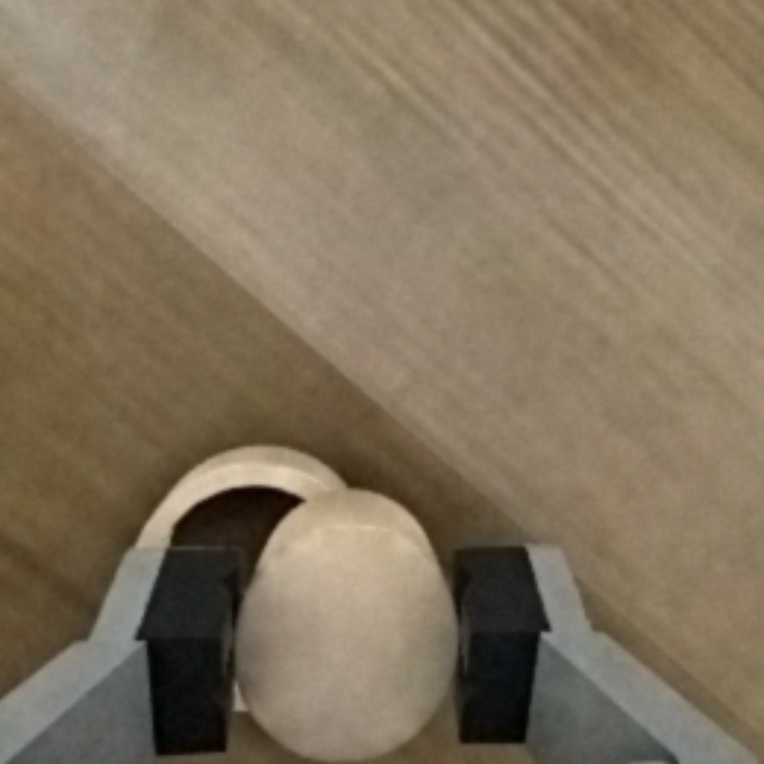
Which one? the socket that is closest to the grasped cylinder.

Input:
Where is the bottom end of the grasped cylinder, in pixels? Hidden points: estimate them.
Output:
(347, 579)

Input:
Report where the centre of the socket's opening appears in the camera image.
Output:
(250, 586)

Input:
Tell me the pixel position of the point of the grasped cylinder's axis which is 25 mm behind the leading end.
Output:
(347, 632)

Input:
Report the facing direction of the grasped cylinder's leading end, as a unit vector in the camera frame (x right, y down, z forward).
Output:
[-0.10, 0.13, 0.99]

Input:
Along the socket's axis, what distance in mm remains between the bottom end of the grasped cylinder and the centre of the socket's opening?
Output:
2 mm

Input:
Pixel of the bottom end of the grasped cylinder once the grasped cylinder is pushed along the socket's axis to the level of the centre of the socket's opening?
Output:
(347, 573)

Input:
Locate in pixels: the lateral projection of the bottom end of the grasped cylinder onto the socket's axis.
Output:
(248, 592)

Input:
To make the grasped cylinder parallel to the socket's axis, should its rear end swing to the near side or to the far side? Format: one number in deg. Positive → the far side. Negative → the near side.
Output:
+6

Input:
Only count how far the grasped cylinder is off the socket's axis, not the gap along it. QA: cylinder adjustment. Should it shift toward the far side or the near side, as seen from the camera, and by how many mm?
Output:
Far side, 4 mm
